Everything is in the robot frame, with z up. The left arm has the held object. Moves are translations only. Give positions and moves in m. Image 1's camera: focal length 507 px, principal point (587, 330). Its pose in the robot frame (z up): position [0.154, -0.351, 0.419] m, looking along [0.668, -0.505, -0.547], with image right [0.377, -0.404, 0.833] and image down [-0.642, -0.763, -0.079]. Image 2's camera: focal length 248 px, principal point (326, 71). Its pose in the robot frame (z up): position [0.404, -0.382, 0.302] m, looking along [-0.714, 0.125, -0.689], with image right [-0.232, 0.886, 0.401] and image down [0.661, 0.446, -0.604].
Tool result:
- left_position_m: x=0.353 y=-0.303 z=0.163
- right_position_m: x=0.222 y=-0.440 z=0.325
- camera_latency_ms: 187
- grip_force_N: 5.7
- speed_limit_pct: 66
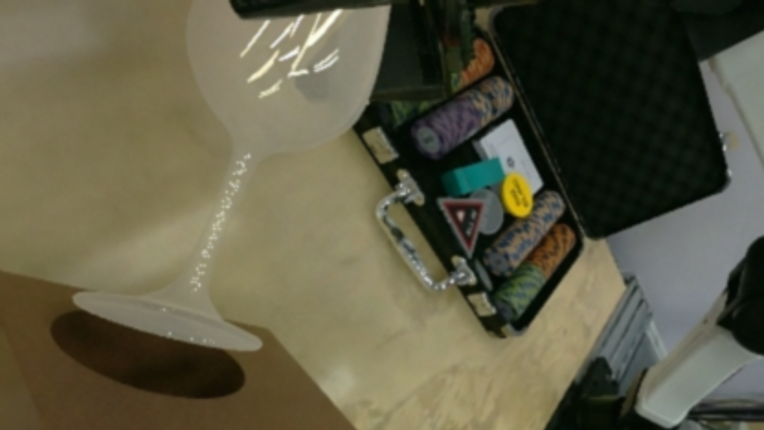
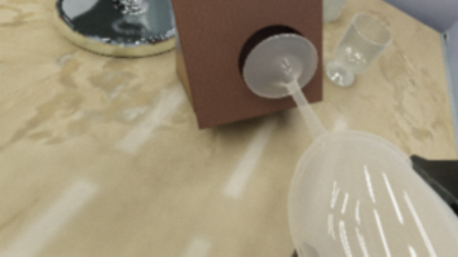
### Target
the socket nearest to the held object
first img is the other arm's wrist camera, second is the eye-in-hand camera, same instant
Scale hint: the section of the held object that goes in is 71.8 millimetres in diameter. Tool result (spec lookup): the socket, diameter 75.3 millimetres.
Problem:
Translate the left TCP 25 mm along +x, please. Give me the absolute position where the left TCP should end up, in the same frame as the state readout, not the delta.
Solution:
x=0.378 y=-0.303 z=0.163
